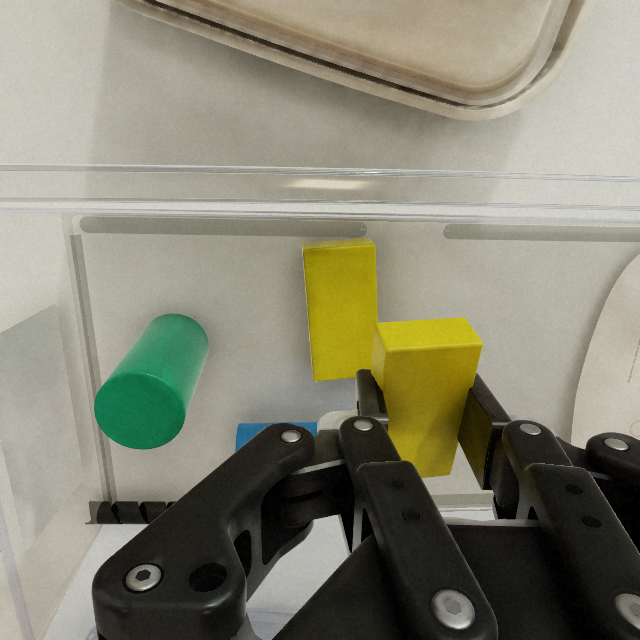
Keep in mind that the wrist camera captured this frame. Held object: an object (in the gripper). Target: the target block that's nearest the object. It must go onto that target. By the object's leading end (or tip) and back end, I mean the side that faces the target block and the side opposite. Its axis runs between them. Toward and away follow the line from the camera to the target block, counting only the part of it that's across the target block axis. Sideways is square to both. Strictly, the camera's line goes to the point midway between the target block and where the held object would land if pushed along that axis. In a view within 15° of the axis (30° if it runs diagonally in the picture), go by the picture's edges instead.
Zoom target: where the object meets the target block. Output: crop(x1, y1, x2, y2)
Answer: crop(200, 160, 590, 550)
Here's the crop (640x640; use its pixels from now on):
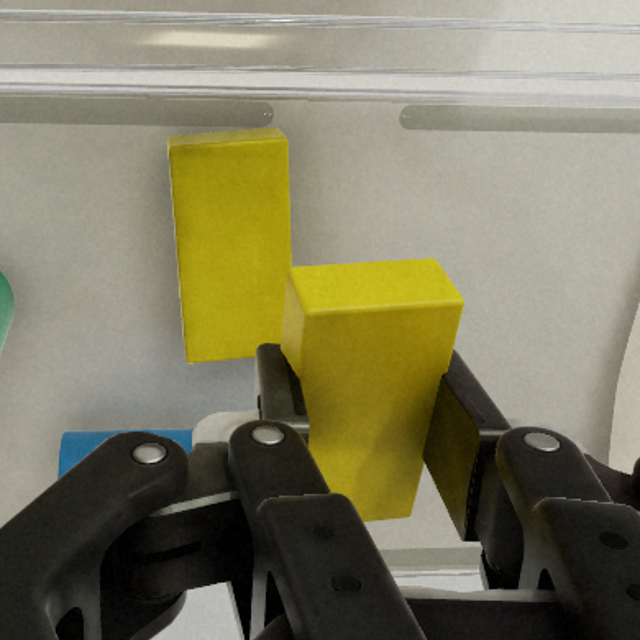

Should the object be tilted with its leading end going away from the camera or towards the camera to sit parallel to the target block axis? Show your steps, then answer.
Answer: If it were straight, the object would be seen about 32° from end-on
It's seen about 46° from end-on
Its back end leans 46 - 32 = 14° away from the camera, so its leading end points towards the camera
=> Away

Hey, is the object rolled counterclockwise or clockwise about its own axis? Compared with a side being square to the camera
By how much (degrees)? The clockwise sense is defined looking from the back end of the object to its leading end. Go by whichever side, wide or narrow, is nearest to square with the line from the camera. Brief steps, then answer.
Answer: Across its leading end, its midline runs from (275,383) to (410,371)
Square to the camera, that would run from (279,403) to (409,351)
So it's rolled about 24° clockwise
=> Clockwise, 24°

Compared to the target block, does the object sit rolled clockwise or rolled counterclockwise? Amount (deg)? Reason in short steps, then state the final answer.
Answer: Across its leading end, its midline runs from (275,383) to (410,371)
Matched to the target block, that would run from (275,386) to (411,368)
So it's rolled about 3° clockwise
=> Clockwise, 3°

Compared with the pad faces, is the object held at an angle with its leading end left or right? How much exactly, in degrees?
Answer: Left, 9°

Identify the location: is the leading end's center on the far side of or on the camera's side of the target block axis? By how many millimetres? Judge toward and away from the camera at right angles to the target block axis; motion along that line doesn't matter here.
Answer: Far side, 18.2 mm

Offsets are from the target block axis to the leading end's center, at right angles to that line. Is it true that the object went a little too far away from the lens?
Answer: Yes

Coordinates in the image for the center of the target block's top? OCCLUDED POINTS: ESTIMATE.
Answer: (235,256)

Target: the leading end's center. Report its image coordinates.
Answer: (344,377)

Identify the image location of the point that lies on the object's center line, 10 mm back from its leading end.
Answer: (358,410)

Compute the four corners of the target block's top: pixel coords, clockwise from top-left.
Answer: (167,146), (289,136), (295,355), (185,366)

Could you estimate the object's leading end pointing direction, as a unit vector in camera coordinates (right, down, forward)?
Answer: [-0.13, -0.55, 0.82]

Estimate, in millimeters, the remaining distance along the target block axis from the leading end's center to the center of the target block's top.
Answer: 44.5 mm

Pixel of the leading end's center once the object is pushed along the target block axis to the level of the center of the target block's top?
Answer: (302,297)

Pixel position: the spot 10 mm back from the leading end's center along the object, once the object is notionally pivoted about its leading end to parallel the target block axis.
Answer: (356,401)
